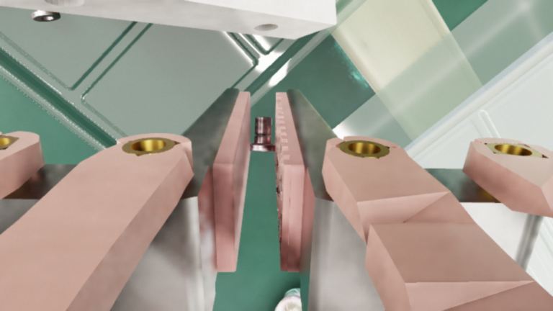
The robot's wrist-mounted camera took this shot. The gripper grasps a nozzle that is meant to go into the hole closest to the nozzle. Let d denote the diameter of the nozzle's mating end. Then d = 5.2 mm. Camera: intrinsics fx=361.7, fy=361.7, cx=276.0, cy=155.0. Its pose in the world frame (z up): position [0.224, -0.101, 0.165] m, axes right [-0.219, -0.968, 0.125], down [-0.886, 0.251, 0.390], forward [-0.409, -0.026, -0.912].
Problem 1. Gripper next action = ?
Tilt the nozzle's rear end 7° right and 5° to the far side, pivoting on its leading end. Shift the nozzle 0.30 cm right and 0.33 cm to the near side. Then guide it straight in.
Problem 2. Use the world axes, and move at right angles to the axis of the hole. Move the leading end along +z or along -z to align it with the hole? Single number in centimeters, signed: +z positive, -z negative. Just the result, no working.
0.34
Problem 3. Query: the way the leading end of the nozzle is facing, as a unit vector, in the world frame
[0.88, -0.28, -0.39]
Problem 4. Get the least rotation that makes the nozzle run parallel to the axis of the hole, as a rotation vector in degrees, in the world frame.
[2, -4, 7]
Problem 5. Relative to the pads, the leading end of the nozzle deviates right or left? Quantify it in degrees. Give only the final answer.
right, 1°
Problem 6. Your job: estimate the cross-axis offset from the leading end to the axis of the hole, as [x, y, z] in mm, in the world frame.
[0.7, -2.9, 3.4]
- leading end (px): (263, 117)
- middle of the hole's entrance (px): (266, 27)
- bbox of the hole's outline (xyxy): [254, 24, 278, 30]
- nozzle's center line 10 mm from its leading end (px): (262, 150)
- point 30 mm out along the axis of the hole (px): (274, 130)
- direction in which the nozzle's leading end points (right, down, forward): [0.03, -1.00, 0.00]
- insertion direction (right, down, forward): [-0.08, -0.99, -0.08]
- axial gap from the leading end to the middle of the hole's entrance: 2.58 cm
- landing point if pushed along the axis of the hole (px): (256, 31)
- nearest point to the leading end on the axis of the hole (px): (273, 116)
